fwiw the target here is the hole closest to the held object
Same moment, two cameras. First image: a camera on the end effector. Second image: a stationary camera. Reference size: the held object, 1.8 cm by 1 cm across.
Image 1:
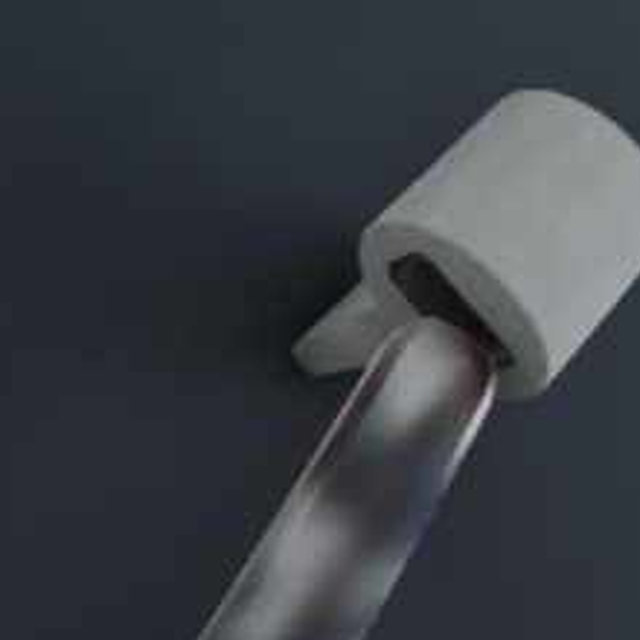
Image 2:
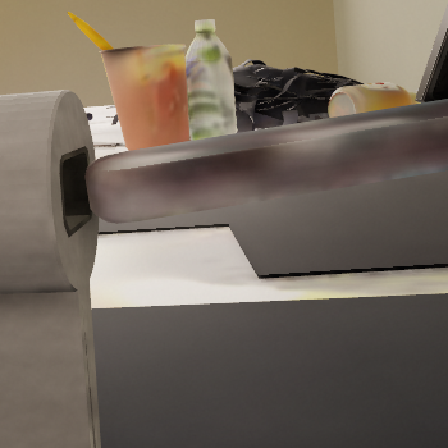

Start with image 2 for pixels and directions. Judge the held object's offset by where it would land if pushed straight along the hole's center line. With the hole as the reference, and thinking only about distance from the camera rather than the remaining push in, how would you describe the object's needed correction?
Closer to the camera
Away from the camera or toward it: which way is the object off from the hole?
away
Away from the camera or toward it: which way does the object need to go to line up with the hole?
toward
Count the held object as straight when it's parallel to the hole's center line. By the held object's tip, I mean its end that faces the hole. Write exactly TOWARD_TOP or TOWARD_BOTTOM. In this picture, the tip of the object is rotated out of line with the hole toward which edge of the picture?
TOWARD_BOTTOM
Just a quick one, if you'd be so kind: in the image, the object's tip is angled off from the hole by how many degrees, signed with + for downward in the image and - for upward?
+6°
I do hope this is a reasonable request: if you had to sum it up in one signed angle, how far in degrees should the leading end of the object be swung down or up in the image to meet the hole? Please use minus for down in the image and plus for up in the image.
+6°
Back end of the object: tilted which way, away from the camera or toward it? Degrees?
Away from the camera, 11°
